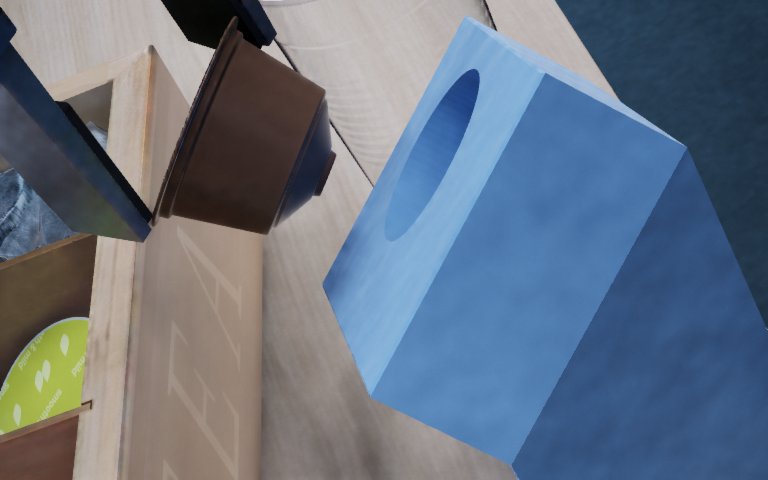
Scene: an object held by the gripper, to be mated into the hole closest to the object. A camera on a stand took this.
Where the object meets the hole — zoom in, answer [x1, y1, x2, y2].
[120, 10, 550, 440]
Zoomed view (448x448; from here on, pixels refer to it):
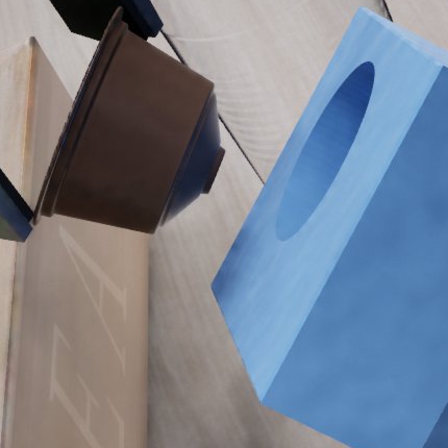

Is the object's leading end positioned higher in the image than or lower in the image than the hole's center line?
Lower

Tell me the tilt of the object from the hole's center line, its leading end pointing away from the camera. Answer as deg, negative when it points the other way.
-10

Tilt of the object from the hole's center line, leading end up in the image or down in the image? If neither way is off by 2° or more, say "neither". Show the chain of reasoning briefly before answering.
Leading end at (217, 172)
30 mm back along its center line: (96, 124)
If it were straight, that would be at (102, 114)
The difference has a component of 11.2 px down in the image
At about 4.34 px/mm, that's 11.2 / 4.34 = 2.6 mm
Its back end leans asin(2.6 / 30) = 5° that way, so its leading end points up in the image
Final answer: Up

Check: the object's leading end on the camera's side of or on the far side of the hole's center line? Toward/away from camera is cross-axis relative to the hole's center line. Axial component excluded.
Far side

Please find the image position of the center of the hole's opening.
(324, 151)

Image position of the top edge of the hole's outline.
(369, 61)

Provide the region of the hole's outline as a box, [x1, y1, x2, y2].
[275, 61, 374, 241]

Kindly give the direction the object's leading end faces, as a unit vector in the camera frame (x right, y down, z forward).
[0.93, 0.37, 0.04]

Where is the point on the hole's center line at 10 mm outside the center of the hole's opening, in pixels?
(284, 131)

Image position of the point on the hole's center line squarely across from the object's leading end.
(266, 121)

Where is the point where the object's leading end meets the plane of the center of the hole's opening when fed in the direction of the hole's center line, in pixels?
(272, 200)
